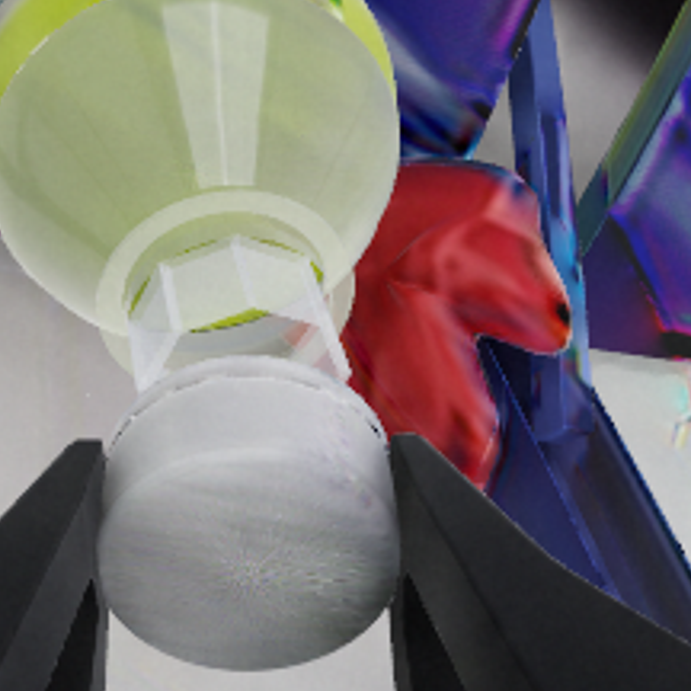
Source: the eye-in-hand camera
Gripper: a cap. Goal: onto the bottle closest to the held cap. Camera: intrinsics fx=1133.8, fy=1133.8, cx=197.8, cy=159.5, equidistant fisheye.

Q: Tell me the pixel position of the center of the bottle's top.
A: (246, 382)
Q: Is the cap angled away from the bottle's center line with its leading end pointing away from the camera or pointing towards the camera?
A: away
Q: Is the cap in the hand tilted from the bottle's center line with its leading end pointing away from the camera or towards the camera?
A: away
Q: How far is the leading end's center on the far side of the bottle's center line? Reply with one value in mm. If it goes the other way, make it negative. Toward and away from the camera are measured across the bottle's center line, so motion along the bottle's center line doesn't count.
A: 3.0
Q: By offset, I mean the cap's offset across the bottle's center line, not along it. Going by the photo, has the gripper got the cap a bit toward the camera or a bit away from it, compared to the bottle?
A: A bit away from the camera, 3.0 mm.
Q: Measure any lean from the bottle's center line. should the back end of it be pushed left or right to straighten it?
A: right
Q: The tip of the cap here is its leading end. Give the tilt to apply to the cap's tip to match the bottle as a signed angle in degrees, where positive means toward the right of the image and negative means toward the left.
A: -8°
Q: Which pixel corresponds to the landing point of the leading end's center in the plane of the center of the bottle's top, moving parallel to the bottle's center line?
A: (231, 404)
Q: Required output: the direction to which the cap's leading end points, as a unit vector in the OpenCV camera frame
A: [0.03, -0.38, 0.92]
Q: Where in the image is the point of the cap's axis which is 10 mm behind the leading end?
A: (248, 535)
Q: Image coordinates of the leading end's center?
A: (248, 474)
